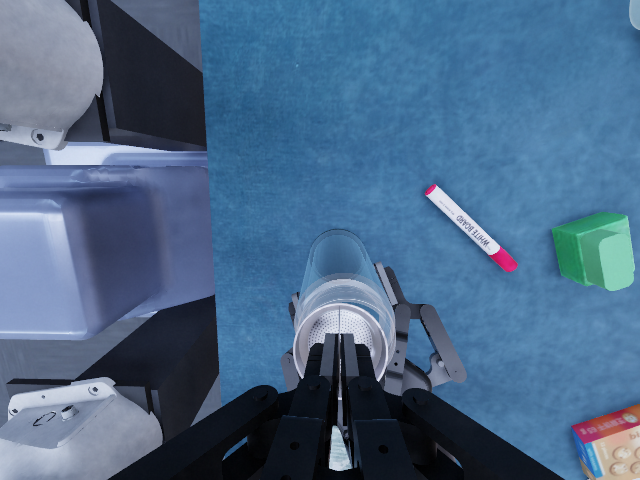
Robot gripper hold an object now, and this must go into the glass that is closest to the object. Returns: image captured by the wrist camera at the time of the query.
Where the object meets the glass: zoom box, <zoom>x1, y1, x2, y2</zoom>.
<zoom>250, 230, 460, 440</zoom>
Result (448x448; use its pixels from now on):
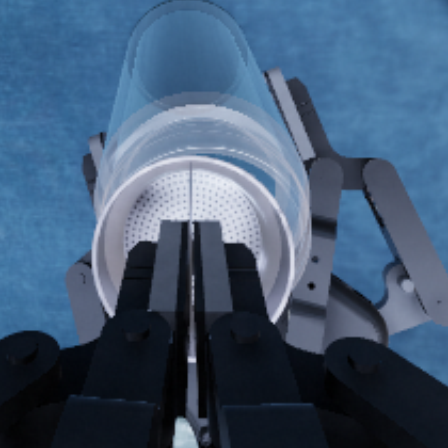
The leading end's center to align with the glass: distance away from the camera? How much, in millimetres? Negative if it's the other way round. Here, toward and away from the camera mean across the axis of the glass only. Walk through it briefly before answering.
Leading end at (191, 240), glass at (205, 241)
Gap along the axis ≈ 9.2 mm
Pushed straight in, it lands at (190, 221)
Its miss has a component of 20.9 px towards the camera
Scale that way ≈ 3.09 px/mm
Offset = 20.9 / 3.09 = 6.8 mm
=> 6.8
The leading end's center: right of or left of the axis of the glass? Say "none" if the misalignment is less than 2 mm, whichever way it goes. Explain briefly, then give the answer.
Leading end at (191, 240), glass at (205, 241)
Gap along the axis ≈ 9.2 mm
Pushed straight in, it lands at (190, 221)
Its miss has a component of 12.9 px left
Scale that way ≈ 3.46 px/mm
Offset = 12.9 / 3.46 = 3.7 mm
=> left
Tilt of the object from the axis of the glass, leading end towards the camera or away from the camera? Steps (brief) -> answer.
If it were straight, the object would be seen about 33° from end-on
It's seen about 17° from end-on
Its rear end leans 33 - 17 = 16° towards the camera, so its leading end points away from the camera
=> away
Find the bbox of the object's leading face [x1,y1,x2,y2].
[116, 163, 268, 318]
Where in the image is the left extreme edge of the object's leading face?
(115, 245)
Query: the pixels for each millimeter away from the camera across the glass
3.1
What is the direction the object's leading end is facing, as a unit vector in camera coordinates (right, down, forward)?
[0.06, 0.05, 1.00]
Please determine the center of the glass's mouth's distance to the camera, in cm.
18.9 cm
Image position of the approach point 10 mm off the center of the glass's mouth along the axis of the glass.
(207, 263)
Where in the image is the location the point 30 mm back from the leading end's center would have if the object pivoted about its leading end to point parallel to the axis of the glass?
(197, 317)
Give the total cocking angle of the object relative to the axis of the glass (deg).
16°
